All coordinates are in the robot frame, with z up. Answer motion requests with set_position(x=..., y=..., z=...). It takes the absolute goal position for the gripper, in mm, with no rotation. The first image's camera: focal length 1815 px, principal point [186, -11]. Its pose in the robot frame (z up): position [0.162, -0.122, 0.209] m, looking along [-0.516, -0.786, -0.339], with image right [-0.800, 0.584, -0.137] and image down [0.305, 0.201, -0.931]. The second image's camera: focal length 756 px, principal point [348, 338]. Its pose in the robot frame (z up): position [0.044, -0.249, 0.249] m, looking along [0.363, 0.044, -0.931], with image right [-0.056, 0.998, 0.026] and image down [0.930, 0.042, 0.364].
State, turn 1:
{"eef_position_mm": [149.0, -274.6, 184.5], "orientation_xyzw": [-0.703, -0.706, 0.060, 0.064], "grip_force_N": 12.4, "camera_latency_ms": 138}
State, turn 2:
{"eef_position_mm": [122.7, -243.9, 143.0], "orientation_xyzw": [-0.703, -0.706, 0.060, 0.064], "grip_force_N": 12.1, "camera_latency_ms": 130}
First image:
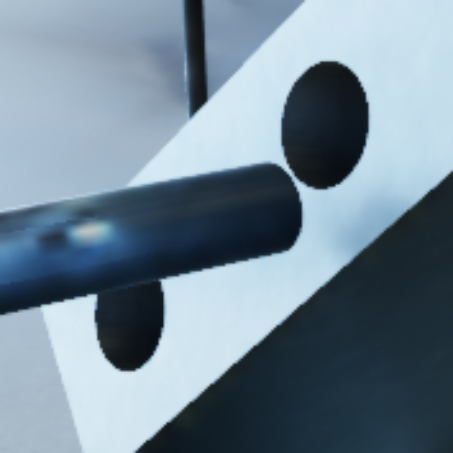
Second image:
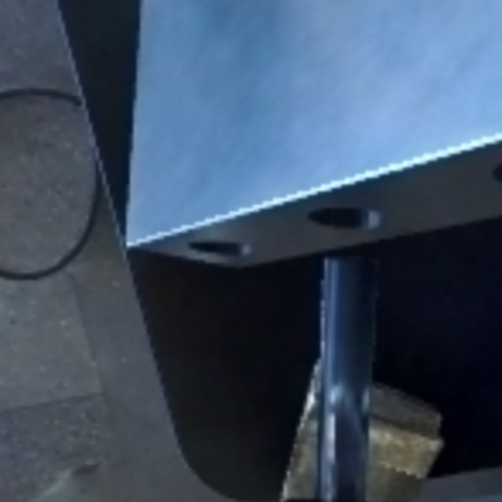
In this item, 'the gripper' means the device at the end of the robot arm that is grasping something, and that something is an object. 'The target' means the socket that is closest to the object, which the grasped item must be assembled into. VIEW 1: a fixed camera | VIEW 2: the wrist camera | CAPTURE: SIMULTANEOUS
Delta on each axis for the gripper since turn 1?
[-26.3, 30.7, -41.5]

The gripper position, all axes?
[122.7, -243.9, 143.0]
